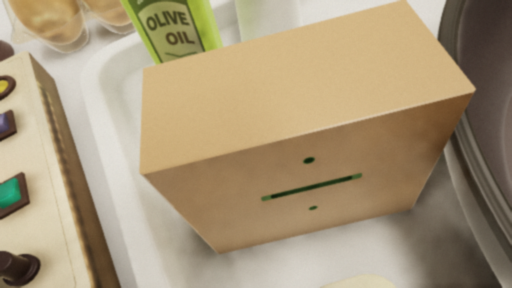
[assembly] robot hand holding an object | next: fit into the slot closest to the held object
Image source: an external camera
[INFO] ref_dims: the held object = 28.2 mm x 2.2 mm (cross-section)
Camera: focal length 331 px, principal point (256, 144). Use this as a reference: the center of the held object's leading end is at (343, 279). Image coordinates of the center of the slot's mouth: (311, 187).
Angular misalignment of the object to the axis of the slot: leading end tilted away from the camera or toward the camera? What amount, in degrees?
7° away
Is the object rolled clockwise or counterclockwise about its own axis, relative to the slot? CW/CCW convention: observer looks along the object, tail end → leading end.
Counterclockwise
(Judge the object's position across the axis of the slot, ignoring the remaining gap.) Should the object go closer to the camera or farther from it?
Closer
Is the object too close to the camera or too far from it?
Too far
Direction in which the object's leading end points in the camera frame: [-0.15, -0.73, 0.67]
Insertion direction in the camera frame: [-0.17, -0.80, 0.58]
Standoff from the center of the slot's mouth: 31.1 mm
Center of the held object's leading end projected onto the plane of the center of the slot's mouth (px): (314, 189)
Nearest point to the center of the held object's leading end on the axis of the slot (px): (339, 279)
